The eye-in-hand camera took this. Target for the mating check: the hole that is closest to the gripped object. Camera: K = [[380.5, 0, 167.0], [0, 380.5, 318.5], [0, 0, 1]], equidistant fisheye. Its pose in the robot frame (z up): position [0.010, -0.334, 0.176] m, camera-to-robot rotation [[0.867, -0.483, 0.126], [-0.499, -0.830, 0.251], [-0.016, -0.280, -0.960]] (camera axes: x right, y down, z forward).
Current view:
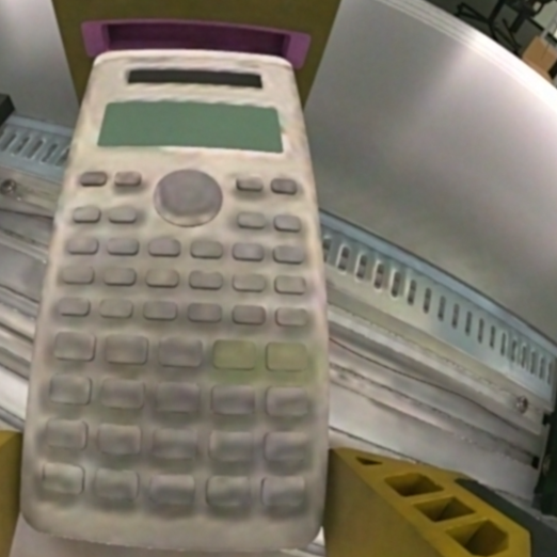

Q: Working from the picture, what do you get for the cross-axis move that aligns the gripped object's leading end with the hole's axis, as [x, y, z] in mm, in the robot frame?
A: [0.2, -0.2, -1.6]

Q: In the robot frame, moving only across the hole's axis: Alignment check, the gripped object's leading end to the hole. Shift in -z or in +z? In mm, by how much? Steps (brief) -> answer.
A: Move right ≈ 0.3 mm, along [0.83, -0.56, -0.01]
Move away from the camera ≈ 1.6 mm, along [-0.01, 0.01, -1.00]
z: 0.3 × -0.01 + 1.6 × -1.0 = -1.6 mm
=> -z, 1.6 mm

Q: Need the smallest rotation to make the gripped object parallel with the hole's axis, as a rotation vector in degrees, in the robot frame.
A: [0, 0, -1]

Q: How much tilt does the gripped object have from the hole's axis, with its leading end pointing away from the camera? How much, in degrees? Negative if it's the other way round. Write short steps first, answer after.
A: If it were straight, the gripped object would be seen about 35° from end-on
It's seen about 35° from end-on
Its rear end leans 35 - 35 = 0°
=> 0

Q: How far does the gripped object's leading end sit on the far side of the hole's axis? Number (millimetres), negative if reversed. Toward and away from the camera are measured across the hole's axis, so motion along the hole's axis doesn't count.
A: -1.6

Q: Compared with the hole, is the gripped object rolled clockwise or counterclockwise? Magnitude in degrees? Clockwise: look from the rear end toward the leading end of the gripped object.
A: Counterclockwise, 1°

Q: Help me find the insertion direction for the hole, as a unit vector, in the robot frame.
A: [0.56, 0.83, 0.00]

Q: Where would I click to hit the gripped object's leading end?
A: (193, 60)

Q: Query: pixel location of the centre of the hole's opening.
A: (195, 39)

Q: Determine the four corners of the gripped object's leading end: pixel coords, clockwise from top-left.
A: (103, 50), (284, 56), (279, 77), (107, 71)

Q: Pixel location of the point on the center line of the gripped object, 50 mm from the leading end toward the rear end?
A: (190, 141)

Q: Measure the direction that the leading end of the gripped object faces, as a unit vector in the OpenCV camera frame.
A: [0.06, -0.96, 0.28]

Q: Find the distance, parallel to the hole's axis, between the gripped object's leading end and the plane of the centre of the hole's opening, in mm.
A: 20.5 mm

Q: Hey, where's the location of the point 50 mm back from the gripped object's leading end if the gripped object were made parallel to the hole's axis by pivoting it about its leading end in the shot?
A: (188, 141)

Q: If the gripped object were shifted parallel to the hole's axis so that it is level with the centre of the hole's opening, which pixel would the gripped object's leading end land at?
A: (194, 36)
